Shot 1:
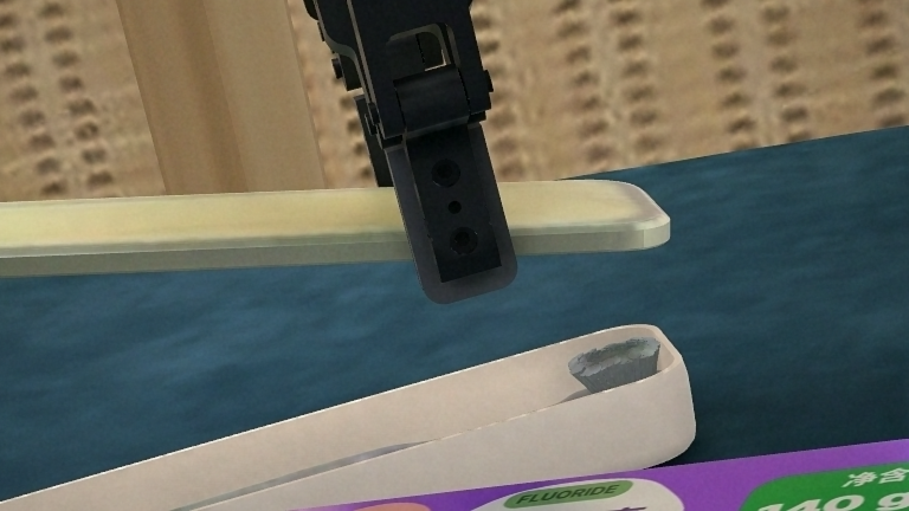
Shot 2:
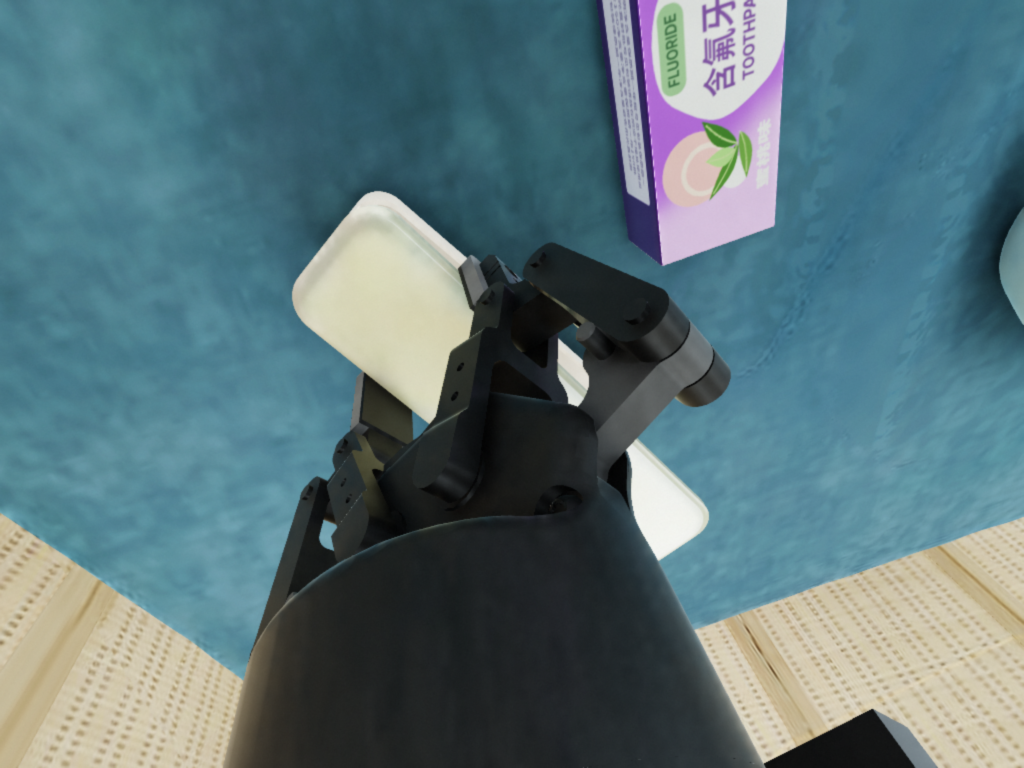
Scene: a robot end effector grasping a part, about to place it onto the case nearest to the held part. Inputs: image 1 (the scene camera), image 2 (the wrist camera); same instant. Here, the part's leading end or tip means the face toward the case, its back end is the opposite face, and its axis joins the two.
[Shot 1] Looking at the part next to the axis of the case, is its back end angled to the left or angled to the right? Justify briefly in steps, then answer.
Leading end at [234, 241]
10 mm back along its center line: [233, 199]
If it were straight, that would be at [223, 201]
The difference has a component of 10.3 px to the right
At about 4.35 px/mm, that's 10.3 / 4.35 = 2.4 mm
Its back end leans asin(2.4 / 10) = 14° that way, so its leading end points to the left
Final answer: Right
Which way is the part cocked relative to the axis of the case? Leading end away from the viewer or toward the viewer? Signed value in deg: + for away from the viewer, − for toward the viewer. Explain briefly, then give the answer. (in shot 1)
Leading end at [234, 241]
10 mm back along its center line: [233, 199]
If it were straight, that would be at [223, 201]
The difference has a component of 0.1 px away from the viewer
At about 1.01 px/mm, that's 0.1 / 1.01 = 0.1 mm
Its back end leans asin(0.1 / 10) = 1° that way, so its leading end points toward the viewer
Final answer: -1
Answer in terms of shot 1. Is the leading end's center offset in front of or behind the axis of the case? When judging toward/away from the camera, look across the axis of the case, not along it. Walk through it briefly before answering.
Shot 1: leading end at [234, 241], case at [275, 454]
Shot 2: leading end at [524, 418], case at [504, 360]
Let g be the gap along the axis, d the offset away from shot 1's camera, and s the offset to the right in shot 1
s ≈ 4.1 mm
In shot 1 it looks 49.9 mm out along the axis: 0.95 g + 0.3 d = 49.9
In shot 2 it looks -0.2 mm across the axis (right is positive): -0.89 d - 0.45 s = -0.2
Solving: g = 53.1 mm, d = -1.8 mm
Final answer: In front
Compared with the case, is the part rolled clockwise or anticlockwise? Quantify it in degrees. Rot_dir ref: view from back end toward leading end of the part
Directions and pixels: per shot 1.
0°
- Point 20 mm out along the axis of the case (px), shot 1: [253, 376]
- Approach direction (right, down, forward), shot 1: [0.24, 0.93, 0.26]
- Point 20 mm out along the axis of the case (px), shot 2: [512, 382]
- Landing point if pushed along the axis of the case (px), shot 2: [501, 353]
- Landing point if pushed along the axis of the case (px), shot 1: [293, 452]
